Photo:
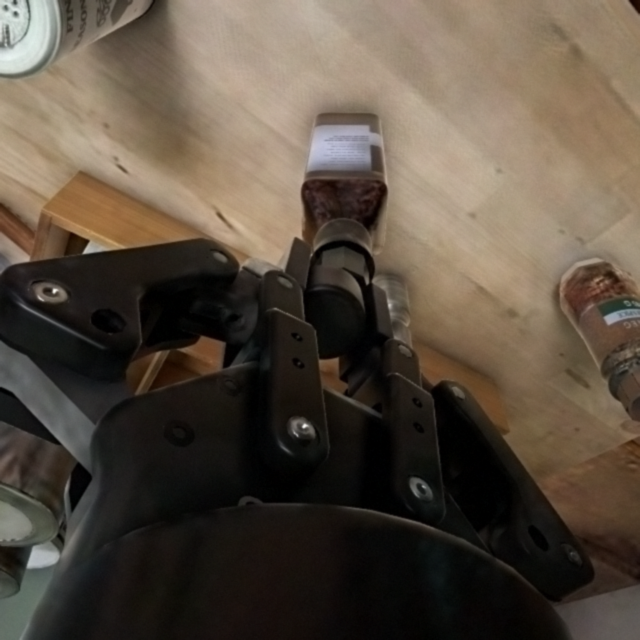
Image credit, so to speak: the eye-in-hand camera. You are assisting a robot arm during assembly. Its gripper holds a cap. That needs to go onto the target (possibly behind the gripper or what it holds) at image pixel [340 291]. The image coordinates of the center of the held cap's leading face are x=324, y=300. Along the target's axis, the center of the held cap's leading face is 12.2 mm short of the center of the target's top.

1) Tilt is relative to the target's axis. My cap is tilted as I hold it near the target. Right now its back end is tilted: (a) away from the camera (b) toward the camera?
b

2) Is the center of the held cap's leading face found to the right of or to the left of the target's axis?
left

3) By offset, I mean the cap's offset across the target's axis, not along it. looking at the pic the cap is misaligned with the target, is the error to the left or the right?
to the left

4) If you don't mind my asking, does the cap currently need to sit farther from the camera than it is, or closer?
farther

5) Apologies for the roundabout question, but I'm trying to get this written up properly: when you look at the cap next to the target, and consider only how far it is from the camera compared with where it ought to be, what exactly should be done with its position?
Move it farther from the camera

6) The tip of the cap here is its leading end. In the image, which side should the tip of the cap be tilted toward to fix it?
Right

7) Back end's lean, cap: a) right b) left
a
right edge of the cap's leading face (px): x=362, y=301
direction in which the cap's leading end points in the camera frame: [0.01, -0.47, 0.88]
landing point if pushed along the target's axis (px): x=325, y=279
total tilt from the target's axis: 13°
